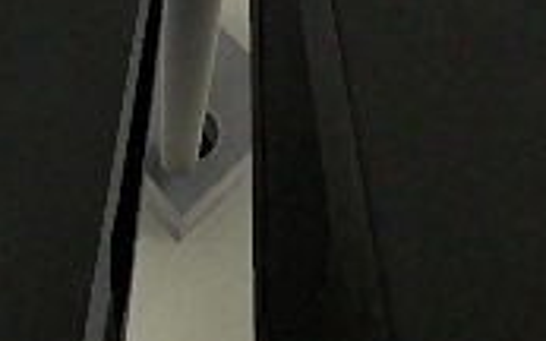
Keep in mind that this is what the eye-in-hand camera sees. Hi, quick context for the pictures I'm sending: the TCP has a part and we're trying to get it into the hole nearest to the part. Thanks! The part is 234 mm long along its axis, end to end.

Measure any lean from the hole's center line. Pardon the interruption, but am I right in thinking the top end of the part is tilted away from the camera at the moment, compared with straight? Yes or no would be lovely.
No
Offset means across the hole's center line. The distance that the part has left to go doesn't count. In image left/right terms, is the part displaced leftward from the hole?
Yes
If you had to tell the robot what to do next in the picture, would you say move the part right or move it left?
I'd say move it right.
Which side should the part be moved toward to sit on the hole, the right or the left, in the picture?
right
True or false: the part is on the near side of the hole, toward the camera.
True
